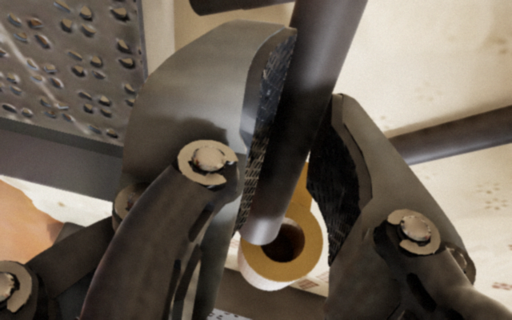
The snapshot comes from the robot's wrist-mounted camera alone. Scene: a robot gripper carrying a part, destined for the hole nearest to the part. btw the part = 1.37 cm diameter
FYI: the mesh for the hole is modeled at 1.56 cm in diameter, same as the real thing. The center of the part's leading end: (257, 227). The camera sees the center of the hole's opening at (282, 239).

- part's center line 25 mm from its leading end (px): (272, 180)
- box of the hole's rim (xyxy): [259, 217, 304, 262]
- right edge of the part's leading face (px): (278, 229)
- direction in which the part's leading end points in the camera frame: [-0.17, 0.65, 0.74]
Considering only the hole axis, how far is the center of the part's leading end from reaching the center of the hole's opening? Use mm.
Unclear when looking along the axis: roughly 0 to 15 mm. A side view would help.
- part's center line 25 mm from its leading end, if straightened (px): (263, 211)
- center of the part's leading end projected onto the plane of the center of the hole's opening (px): (256, 231)
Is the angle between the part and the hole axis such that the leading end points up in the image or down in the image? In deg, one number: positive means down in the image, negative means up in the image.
22
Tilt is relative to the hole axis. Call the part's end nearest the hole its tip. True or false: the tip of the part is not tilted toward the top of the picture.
True
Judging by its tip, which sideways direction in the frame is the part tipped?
Left
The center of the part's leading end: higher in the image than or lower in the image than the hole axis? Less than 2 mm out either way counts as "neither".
higher
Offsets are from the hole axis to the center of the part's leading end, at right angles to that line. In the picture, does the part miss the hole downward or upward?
It misses upward in the picture.
